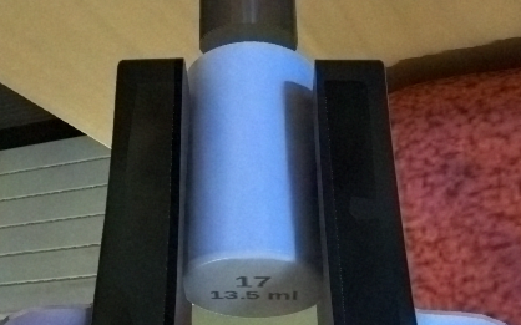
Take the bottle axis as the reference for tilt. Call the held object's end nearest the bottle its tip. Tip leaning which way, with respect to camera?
Away from the camera.

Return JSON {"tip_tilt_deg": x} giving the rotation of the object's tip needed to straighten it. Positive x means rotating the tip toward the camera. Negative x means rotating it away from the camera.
{"tip_tilt_deg": 13}
